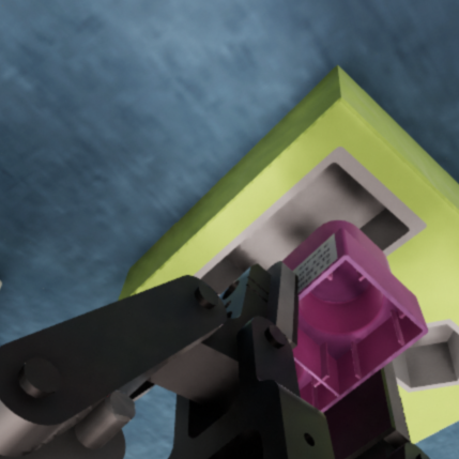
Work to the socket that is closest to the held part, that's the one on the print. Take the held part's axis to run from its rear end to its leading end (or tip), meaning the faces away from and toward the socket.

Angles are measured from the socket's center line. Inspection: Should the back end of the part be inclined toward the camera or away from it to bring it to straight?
The back end should be inclined 12° away from the camera.

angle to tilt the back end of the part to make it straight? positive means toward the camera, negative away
-12°
